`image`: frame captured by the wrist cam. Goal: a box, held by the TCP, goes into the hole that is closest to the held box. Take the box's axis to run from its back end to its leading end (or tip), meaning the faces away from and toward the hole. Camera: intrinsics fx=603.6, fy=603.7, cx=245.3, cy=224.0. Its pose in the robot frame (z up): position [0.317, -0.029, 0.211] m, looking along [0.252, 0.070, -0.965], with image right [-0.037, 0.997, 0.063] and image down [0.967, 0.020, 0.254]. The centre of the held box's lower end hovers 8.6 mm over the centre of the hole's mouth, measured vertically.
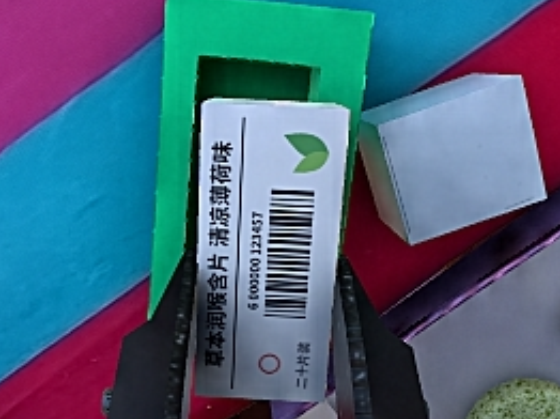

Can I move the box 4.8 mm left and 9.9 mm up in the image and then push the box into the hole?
No. Tilt the box's back end 5° right, pivoting on its leading end. Twist it 3° clockwise, as seen from its back end. Then make that move, and guide it straight in.
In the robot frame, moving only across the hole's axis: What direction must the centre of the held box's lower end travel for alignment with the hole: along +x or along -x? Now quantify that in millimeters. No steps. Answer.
-x, 9.7 mm
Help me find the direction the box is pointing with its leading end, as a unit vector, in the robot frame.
[0.01, 0.09, -1.00]
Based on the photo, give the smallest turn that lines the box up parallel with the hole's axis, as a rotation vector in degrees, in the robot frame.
[-5, 1, 0]
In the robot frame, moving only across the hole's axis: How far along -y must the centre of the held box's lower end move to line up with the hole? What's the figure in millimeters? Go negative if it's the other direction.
+5.2
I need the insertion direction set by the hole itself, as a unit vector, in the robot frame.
[0.00, 0.00, -1.00]
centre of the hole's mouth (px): (247, 193)
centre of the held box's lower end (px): (266, 233)
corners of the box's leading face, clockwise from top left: (210, 97), (336, 103), (316, 357), (203, 351)
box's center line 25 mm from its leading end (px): (267, 260)
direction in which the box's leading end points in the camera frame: [0.03, -0.24, 0.97]
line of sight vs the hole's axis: 12°
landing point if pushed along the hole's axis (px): (263, 226)
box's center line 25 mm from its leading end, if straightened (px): (276, 262)
